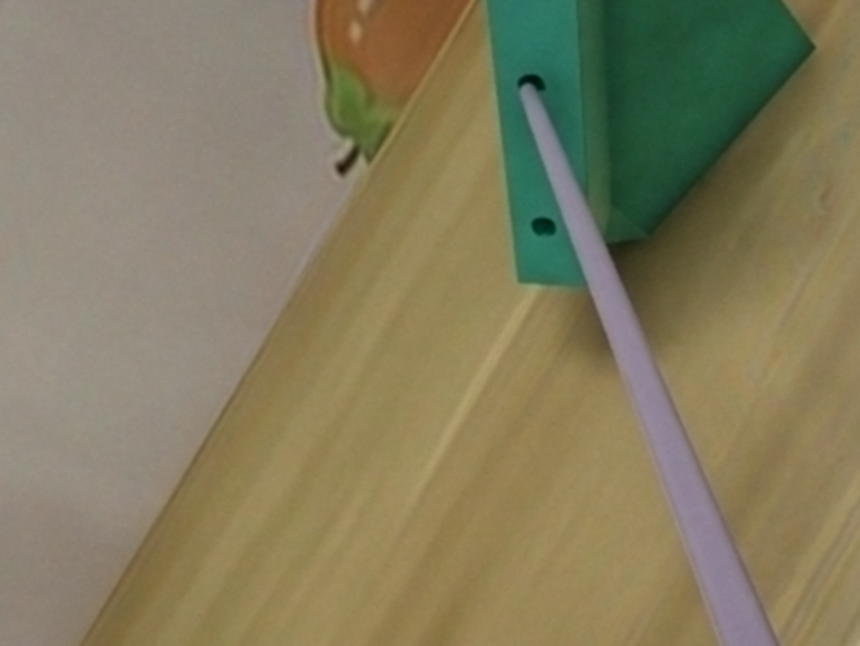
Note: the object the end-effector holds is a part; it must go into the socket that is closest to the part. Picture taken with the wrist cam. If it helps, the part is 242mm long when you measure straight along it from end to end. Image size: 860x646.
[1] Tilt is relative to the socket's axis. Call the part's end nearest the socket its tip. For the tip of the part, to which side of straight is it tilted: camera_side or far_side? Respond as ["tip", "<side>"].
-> ["tip", "far_side"]
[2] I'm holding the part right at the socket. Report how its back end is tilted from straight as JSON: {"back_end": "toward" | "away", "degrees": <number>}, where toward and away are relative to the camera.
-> {"back_end": "toward", "degrees": 14}
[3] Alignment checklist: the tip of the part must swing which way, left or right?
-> right
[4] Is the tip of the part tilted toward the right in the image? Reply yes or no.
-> no
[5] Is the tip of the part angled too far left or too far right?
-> Too far left
